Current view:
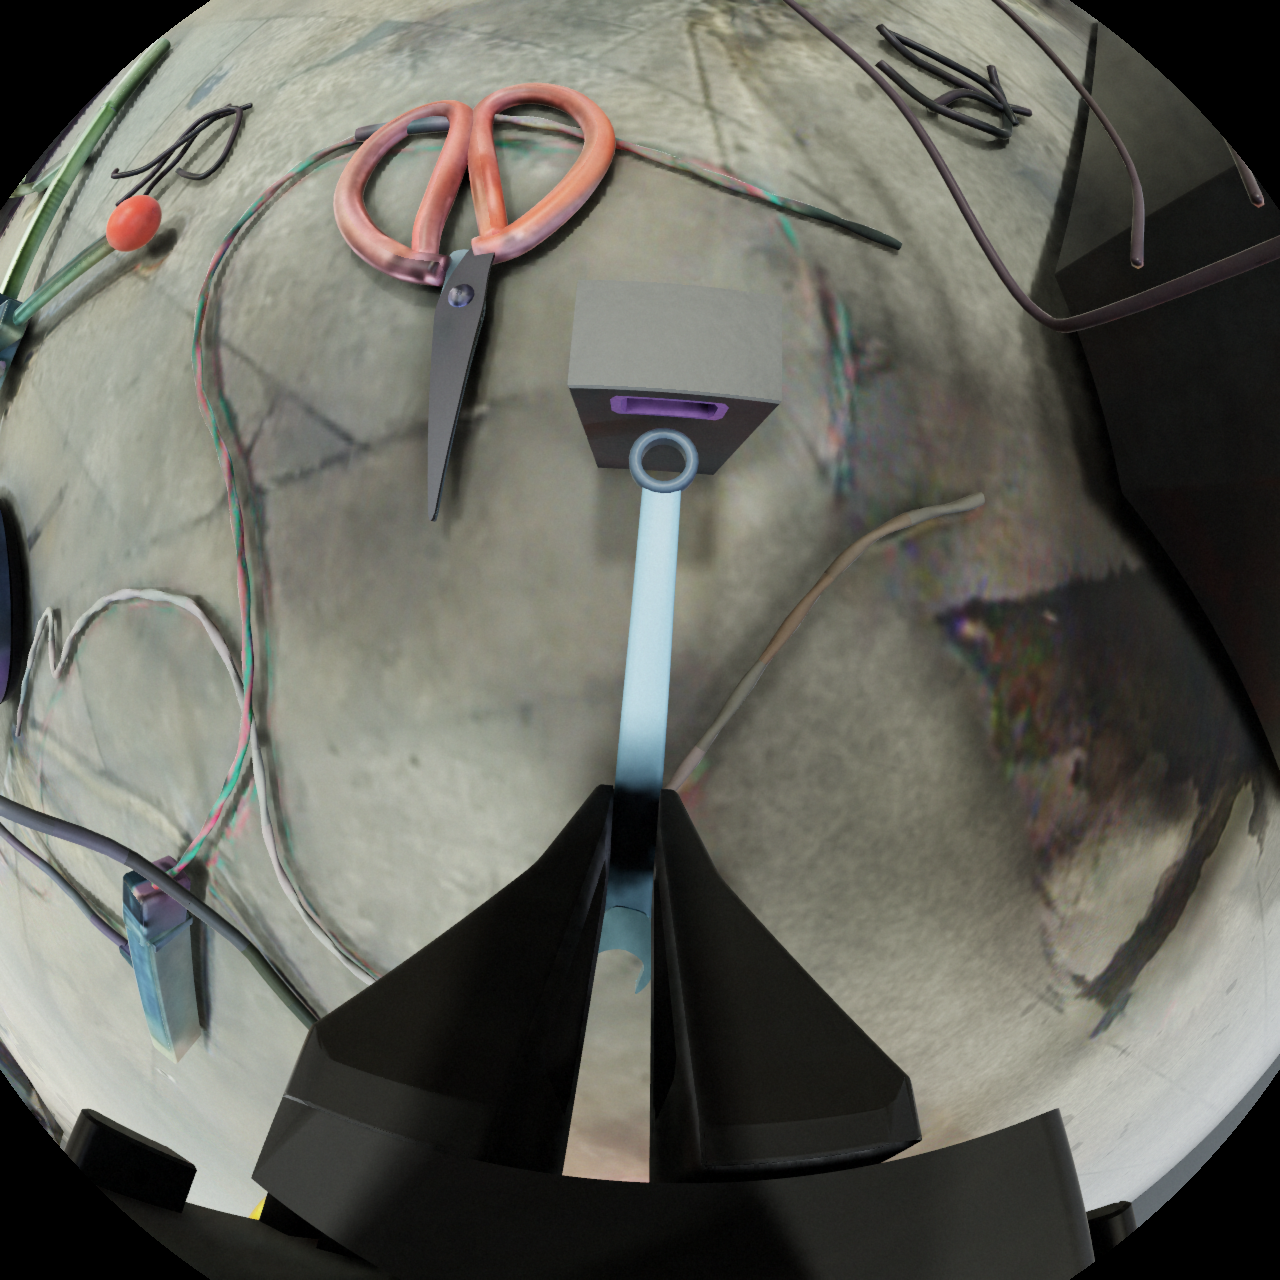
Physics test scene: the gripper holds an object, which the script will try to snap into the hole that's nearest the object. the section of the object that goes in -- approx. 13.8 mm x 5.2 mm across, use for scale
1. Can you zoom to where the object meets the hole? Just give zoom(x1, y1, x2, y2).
zoom(460, 330, 850, 720)
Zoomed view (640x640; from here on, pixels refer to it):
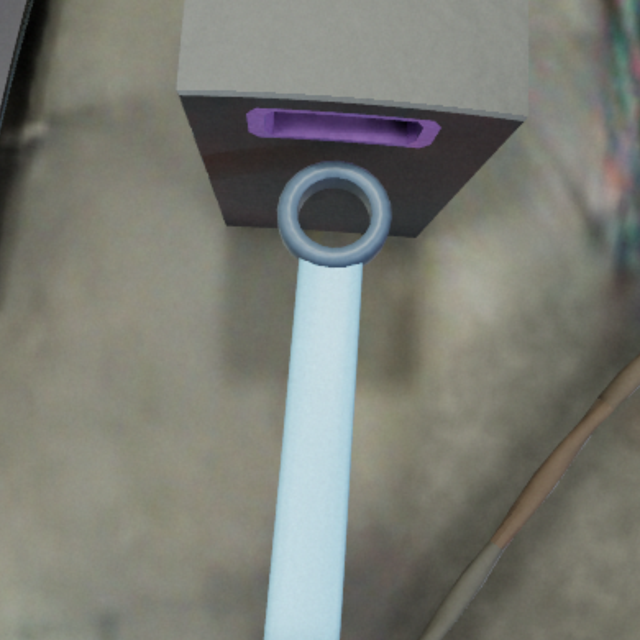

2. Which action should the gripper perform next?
Swing the object's rear end 6° further from the camera, pivoting on its leading end. Turn it 3° clockwise, as seen from its rear end. Shift the object 5.5 mm nearer to the camera. Then push it straight in.
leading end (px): (338, 164)
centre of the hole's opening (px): (342, 128)
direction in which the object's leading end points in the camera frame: [0.08, -1.00, -0.04]
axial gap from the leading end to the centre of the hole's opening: 3.2 mm
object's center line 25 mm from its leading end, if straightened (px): (327, 364)
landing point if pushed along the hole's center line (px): (339, 140)
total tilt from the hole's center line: 6°
